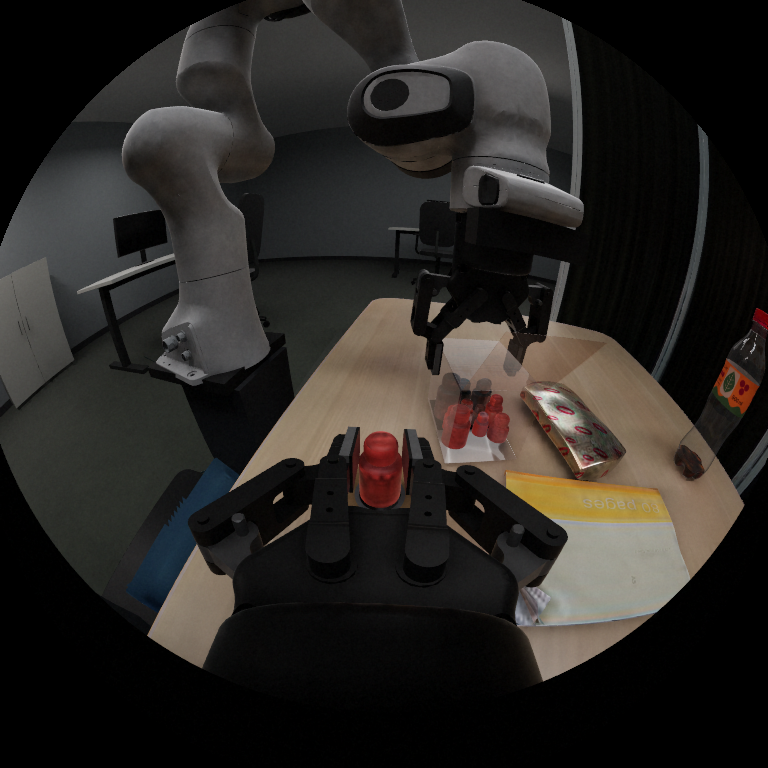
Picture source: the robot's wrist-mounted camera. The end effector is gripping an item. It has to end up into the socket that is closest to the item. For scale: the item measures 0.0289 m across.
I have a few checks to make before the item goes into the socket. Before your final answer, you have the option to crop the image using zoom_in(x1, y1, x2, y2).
zoom_in(320, 420, 440, 540)
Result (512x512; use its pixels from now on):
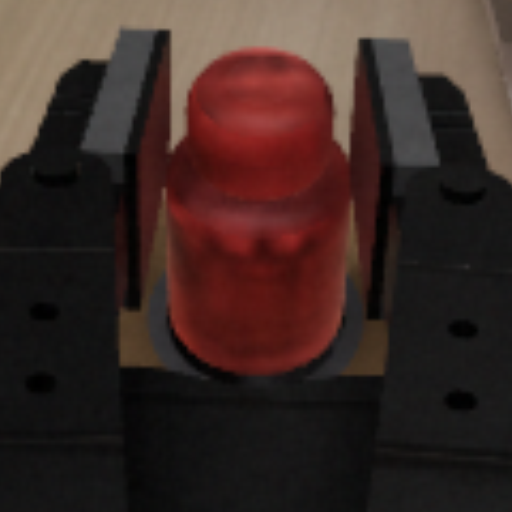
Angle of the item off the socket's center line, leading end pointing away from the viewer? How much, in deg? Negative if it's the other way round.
0
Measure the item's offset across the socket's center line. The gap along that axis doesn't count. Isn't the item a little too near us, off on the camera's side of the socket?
Yes
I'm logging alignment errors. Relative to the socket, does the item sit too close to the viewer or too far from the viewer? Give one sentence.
It sits too close to the viewer.
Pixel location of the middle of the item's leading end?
[256, 306]
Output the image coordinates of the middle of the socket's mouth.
[255, 315]
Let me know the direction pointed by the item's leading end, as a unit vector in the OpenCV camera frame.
[-0.02, 0.84, 0.54]
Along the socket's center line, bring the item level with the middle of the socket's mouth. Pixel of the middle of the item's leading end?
[255, 331]
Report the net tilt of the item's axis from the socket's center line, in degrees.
1
